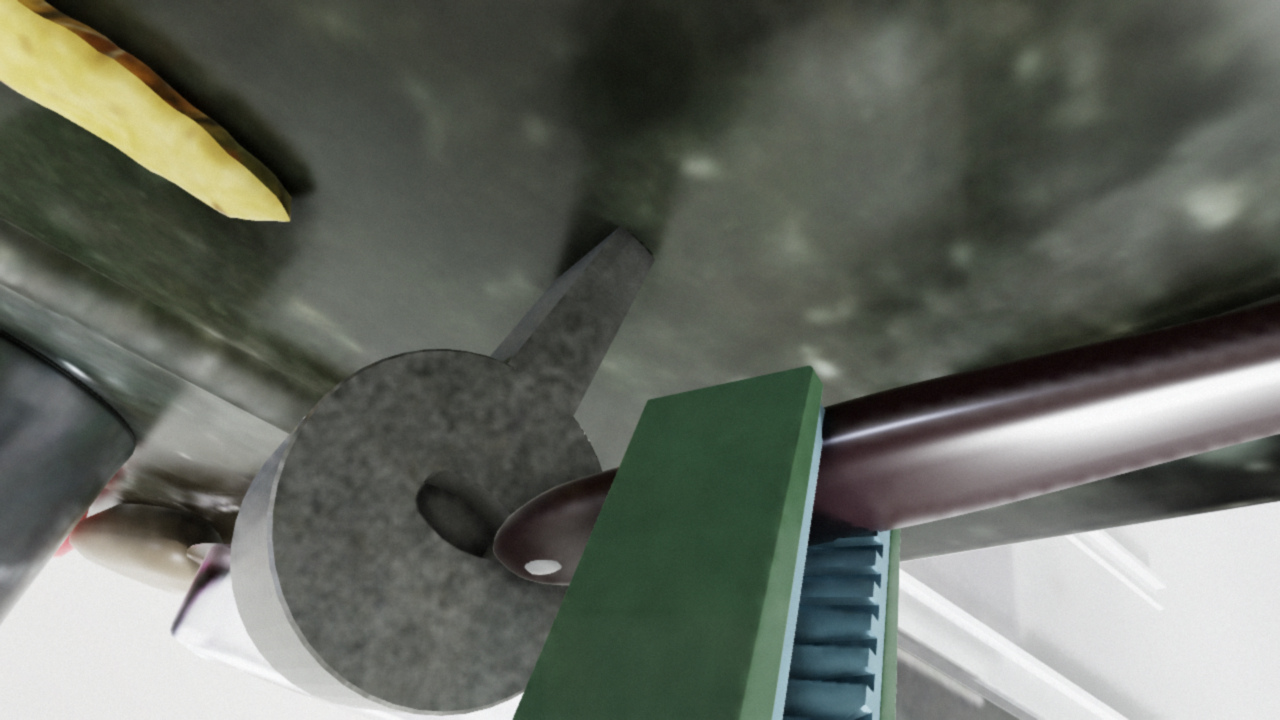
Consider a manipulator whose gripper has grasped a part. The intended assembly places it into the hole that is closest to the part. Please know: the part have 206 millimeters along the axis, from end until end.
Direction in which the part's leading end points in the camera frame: [-0.82, 0.32, 0.48]
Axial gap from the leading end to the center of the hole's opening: 4.5 mm
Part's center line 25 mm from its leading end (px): x=629, y=524
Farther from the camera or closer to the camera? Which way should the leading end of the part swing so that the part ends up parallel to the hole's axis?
Farther
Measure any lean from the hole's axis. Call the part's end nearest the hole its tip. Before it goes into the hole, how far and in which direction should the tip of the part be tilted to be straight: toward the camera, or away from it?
19° away from the camera
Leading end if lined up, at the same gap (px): x=478, y=510
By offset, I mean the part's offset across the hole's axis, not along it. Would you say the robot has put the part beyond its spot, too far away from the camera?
Yes
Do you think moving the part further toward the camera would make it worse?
No
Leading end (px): x=506, y=555
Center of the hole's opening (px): x=467, y=514
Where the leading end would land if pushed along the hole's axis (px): x=494, y=558
